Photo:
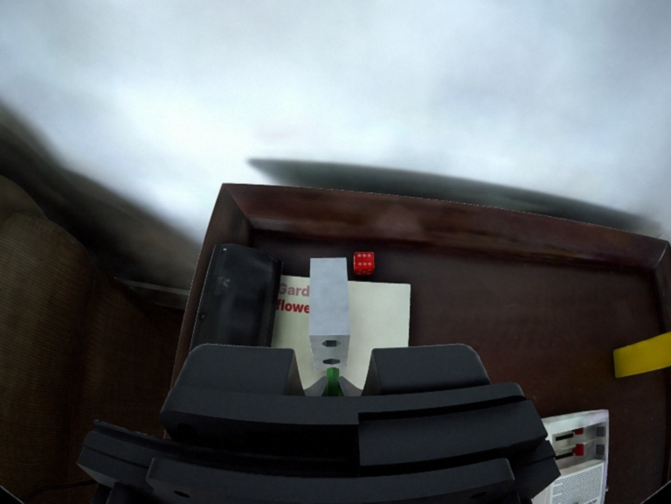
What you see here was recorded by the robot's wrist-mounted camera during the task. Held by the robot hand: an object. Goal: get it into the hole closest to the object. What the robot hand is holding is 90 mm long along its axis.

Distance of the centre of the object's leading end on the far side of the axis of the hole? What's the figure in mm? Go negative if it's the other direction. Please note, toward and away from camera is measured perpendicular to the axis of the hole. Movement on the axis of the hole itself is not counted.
-4.6
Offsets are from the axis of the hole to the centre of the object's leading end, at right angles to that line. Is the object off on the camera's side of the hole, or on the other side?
the camera's side
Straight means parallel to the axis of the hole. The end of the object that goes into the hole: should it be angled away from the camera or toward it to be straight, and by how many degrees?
Toward the camera, 13°
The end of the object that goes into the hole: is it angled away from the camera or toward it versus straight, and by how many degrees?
Away from the camera, 13°
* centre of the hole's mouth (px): (331, 361)
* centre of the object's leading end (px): (332, 370)
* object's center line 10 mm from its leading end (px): (332, 386)
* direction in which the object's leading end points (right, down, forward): [-0.01, -0.62, 0.78]
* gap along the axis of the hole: 6.6 mm
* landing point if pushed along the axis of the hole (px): (332, 359)
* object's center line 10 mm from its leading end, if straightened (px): (333, 387)
